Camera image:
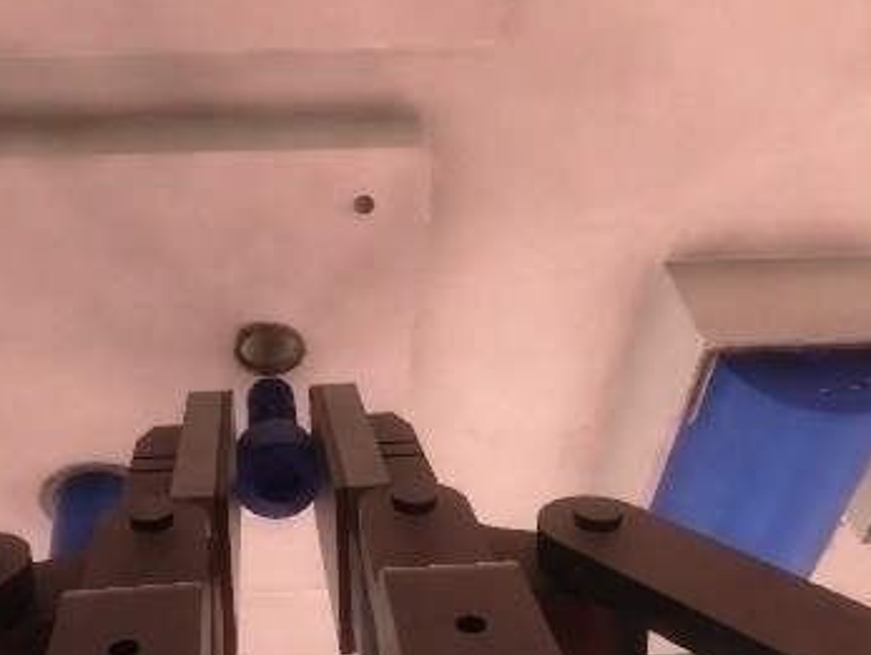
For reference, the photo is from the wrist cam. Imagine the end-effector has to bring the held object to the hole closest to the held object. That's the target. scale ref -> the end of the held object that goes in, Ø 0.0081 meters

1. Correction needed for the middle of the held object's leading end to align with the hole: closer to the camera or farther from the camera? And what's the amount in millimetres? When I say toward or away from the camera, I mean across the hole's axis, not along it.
closer, 9 mm
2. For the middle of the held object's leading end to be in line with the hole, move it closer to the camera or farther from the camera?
closer
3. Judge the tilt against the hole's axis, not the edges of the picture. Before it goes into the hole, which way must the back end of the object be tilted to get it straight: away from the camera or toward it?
The back end must be tilted 21° away from the camera.
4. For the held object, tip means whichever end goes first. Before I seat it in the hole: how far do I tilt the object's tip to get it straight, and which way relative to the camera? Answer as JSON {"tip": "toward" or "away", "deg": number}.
{"tip": "toward", "deg": 21}
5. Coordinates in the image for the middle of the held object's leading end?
[270, 398]
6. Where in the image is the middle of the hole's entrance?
[268, 349]
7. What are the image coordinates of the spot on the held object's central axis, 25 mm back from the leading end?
[276, 471]
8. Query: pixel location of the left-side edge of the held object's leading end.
[246, 400]
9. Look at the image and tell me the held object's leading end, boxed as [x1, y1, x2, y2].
[246, 376, 294, 420]
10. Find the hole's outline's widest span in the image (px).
53 px
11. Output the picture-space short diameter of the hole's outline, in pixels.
38 px
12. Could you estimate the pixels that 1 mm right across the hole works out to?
6.0
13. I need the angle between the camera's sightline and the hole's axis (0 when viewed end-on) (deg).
44°
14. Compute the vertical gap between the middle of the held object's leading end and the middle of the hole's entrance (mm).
3 mm
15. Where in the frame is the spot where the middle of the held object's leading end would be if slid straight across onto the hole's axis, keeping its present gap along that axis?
[268, 361]
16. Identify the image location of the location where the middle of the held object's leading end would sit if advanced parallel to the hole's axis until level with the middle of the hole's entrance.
[269, 386]
